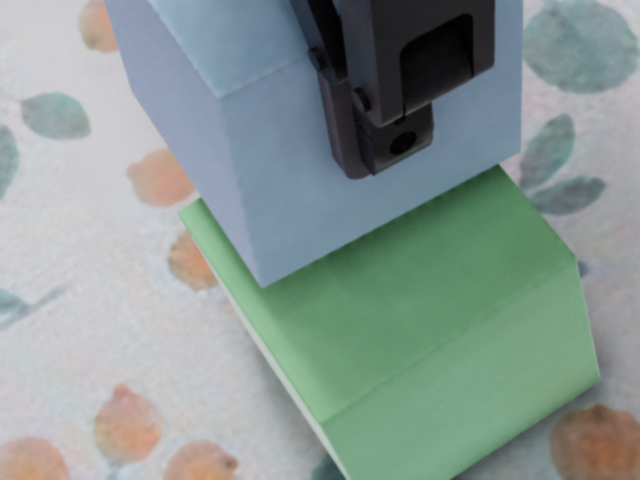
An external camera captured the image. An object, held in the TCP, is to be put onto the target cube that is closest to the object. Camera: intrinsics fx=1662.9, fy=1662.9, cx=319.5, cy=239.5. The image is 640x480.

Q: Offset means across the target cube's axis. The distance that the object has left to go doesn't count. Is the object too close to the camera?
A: No.
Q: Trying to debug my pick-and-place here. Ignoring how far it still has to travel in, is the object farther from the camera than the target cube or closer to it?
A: Farther
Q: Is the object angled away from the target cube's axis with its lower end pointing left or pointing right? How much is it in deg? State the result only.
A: 7.7° left
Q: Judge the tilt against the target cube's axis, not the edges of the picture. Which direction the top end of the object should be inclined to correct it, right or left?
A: It should be inclined to the left.
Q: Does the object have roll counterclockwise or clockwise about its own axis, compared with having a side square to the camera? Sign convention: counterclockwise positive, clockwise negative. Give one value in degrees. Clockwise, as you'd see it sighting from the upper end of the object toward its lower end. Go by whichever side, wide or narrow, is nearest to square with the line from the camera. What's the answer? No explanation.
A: 22.2
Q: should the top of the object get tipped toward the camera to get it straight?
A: yes
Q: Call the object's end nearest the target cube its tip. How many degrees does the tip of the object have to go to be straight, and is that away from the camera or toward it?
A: 2.1°, away from the camera
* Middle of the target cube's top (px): (368, 232)
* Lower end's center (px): (321, 121)
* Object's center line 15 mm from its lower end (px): (315, 82)
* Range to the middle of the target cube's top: 39.4 cm
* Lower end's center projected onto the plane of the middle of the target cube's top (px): (328, 138)
